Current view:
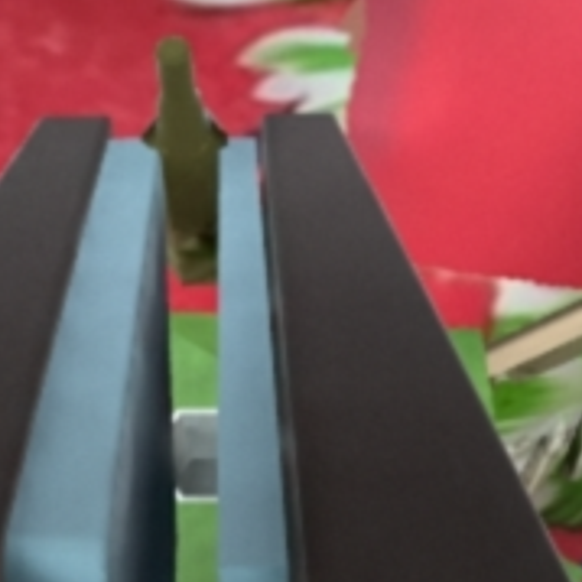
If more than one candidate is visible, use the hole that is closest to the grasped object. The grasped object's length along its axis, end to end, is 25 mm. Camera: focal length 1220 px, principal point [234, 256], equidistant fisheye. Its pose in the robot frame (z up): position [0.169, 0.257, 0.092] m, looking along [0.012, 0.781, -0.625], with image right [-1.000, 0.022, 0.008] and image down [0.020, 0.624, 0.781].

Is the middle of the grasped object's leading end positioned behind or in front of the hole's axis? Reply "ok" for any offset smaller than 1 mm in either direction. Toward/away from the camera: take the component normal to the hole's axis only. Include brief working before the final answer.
Leading end at [200, 262], hole at [210, 454]
Gap along the axis ≈ 33.5 mm
Pushed straight in, it lands at [222, 417]
Its miss has a component of 34.4 px away from the viewer
Scale that way ≈ 10.39 px/mm
Offset = 34.4 / 10.39 = 3.3 mm
So: Behind
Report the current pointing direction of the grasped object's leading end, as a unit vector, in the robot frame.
[-0.01, 0.97, -0.23]
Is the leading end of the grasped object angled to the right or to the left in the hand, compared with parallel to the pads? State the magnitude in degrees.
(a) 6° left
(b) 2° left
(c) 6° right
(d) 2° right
d
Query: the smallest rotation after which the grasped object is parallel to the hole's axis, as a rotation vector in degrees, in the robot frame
[0, 0, 0]
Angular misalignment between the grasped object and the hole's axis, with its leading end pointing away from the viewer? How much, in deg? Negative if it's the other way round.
0
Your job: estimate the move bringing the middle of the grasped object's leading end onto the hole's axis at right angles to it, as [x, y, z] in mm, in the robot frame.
[1.2, 0.8, 3.4]
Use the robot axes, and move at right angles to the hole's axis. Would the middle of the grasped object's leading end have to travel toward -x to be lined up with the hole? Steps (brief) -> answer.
Move to the right ≈ -1.7 mm, along [-0.99, -0.05, -0.14]
Move away from the viewer ≈ -3.3 mm, along [0.15, -0.22, -0.96]
x: -1.7 × -0.99 + -3.3 × 0.15 = 1.2 mm
So: No
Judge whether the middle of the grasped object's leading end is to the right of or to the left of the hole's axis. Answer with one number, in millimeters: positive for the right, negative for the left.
1.7
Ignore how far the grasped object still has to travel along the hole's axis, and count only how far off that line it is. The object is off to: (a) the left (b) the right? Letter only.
b
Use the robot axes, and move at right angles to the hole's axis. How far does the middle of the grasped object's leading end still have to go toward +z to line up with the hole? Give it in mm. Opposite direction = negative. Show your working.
Move to the right ≈ -1.7 mm, along [-0.99, -0.05, -0.14]
Move away from the viewer ≈ -3.3 mm, along [0.15, -0.22, -0.96]
z: -1.7 × -0.14 + -3.3 × -0.96 = 3.4 mm
So: 3.4
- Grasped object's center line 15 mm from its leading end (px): [185, 149]
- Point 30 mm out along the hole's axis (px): [186, 331]
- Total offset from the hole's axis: 3.7 mm
